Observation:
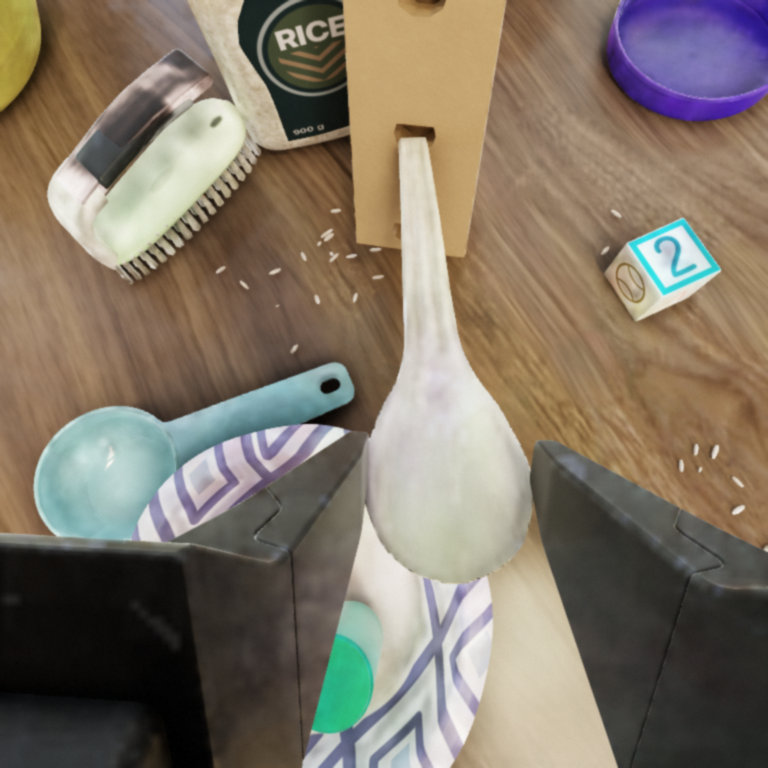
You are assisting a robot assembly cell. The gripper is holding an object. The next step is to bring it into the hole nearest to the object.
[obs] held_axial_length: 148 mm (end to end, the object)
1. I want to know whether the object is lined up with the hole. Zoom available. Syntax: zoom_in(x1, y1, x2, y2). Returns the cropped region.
zoom_in(340, 90, 470, 220)
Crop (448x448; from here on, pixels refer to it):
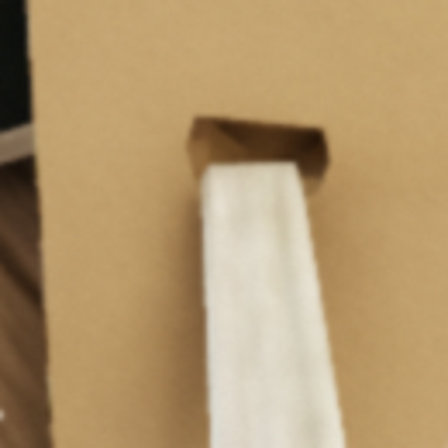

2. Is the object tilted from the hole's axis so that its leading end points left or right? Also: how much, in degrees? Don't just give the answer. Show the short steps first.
Leading end at (250, 178)
30 mm back along its center line: (270, 371)
If it were straight, that would be at (194, 341)
The difference has a component of 82.0 px right
At about 10.75 px/mm, that's 82.0 / 10.75 = 7.6 mm
Its back end leans asin(7.6 / 30) = 15° that way, so its leading end points left
Answer: left, 15 degrees

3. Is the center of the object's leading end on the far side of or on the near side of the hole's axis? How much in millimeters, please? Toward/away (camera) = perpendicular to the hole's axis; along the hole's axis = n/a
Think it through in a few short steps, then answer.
Leading end at (250, 178), hole at (256, 165)
Gap along the axis ≈ 2.9 mm
Pushed straight in, it lands at (255, 164)
Its miss has a component of 0.3 px to the near side
Scale that way ≈ 9.39 px/mm
Offset = 0.3 / 9.39 = 0.0 mm
Answer: 0.0 mm

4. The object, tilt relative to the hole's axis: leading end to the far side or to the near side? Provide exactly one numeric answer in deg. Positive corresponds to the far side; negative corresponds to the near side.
-1
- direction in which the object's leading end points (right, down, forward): [-0.03, -0.85, 0.52]
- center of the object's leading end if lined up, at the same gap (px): (252, 179)
